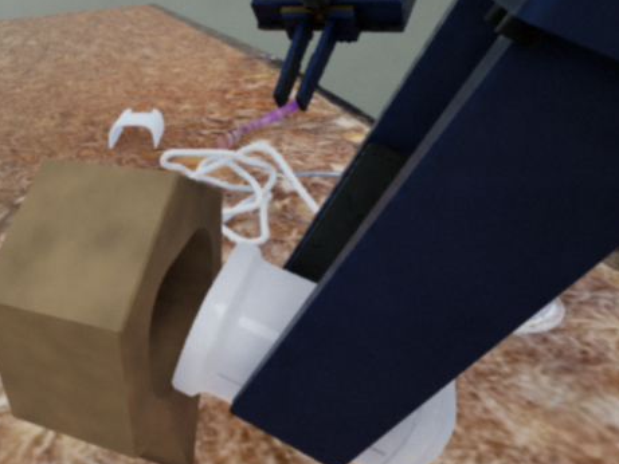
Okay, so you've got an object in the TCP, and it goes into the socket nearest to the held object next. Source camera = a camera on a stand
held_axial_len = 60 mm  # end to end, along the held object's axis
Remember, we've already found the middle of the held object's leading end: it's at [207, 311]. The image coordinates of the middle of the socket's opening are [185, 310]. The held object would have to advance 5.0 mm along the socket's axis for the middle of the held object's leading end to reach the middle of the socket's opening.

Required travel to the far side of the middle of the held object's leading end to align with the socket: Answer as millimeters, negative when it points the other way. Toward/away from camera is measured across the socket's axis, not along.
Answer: -3.7
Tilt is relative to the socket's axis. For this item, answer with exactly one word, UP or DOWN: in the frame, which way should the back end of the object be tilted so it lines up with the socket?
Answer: UP
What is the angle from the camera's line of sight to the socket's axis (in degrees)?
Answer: 72.8
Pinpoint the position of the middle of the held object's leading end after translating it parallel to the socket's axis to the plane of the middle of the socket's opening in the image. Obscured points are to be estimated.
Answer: [189, 307]
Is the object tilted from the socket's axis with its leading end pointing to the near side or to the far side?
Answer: Near side
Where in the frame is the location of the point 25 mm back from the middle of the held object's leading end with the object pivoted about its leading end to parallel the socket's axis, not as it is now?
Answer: [302, 330]
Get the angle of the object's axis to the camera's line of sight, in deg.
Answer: 85.5
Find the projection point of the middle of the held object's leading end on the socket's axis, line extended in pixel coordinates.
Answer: [202, 313]
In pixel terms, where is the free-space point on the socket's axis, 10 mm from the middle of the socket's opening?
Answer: [221, 317]
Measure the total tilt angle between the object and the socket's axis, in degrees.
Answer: 16.5
